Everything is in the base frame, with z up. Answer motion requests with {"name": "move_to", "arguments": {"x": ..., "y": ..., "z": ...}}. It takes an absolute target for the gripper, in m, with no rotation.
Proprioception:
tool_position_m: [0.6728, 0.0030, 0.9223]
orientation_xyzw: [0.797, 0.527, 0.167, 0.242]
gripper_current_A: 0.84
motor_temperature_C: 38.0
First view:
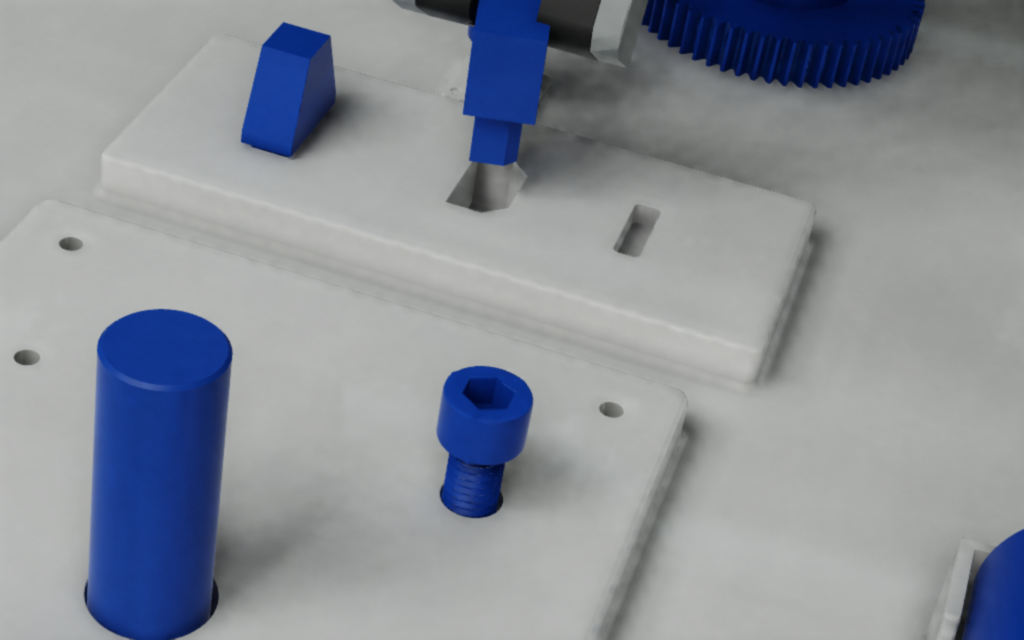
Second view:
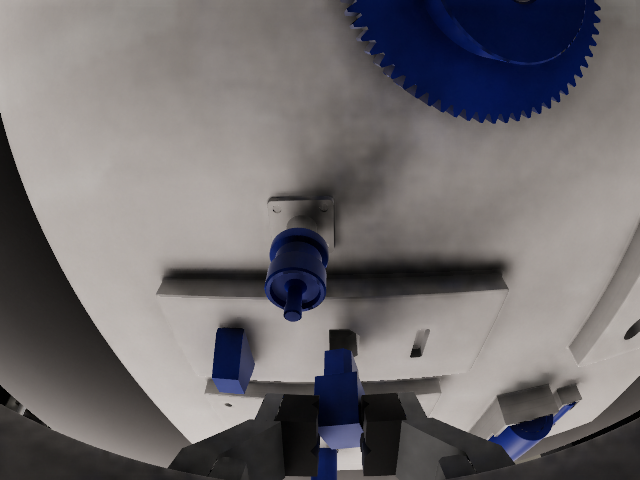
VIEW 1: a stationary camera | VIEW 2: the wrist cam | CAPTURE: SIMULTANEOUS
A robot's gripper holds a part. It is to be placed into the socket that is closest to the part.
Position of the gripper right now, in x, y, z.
[0.6728, 0.0030, 0.9223]
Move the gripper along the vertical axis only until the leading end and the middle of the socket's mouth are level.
{"name": "move_to", "arguments": {"x": 0.6728, "y": 0.0030, "z": 0.9143}}
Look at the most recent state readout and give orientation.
[0.797, 0.527, 0.167, 0.242]
